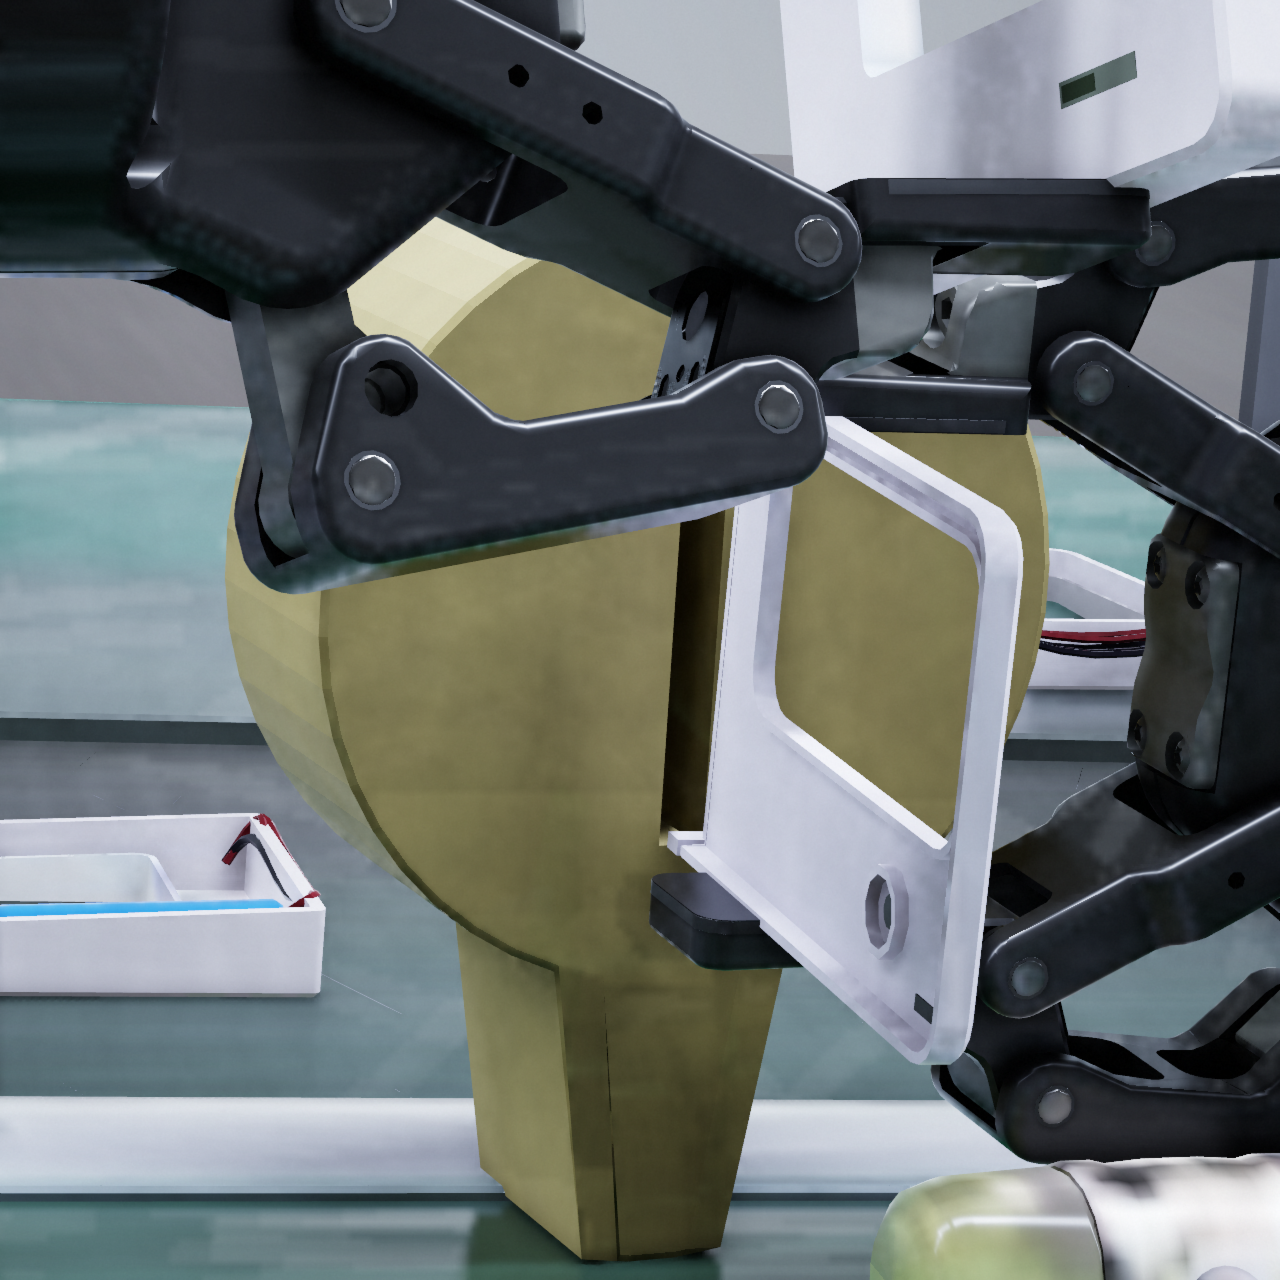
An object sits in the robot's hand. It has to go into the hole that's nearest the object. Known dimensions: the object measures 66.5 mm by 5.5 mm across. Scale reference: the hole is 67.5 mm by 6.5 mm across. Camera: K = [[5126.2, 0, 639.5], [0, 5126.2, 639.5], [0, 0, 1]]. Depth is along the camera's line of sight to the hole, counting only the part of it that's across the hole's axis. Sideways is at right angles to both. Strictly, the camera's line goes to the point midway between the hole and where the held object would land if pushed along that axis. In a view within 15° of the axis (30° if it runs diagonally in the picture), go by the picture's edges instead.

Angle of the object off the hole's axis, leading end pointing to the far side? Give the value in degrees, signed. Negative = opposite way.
5
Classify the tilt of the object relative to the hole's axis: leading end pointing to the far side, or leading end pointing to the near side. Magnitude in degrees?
Far side, 5°
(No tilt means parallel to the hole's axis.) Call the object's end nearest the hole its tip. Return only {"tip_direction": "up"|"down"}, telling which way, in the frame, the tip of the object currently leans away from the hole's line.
{"tip_direction": "up"}
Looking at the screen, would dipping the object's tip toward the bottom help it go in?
Yes
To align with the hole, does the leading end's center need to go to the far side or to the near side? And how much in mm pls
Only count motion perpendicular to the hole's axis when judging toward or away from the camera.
0 mm
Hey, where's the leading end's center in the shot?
(708, 606)
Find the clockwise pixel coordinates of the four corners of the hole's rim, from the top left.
(691, 350), (736, 350), (702, 843), (659, 845)
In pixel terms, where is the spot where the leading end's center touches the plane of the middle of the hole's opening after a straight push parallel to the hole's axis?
(698, 601)
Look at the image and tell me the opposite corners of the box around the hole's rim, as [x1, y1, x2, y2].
[659, 350, 736, 845]
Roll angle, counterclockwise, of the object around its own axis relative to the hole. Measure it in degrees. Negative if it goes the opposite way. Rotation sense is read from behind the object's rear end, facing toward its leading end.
-1
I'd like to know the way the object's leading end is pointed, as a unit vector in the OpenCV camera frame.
[-0.30, -0.24, 0.92]
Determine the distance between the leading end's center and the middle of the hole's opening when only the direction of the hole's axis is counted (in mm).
3 mm
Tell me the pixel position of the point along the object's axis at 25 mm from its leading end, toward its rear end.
(769, 651)
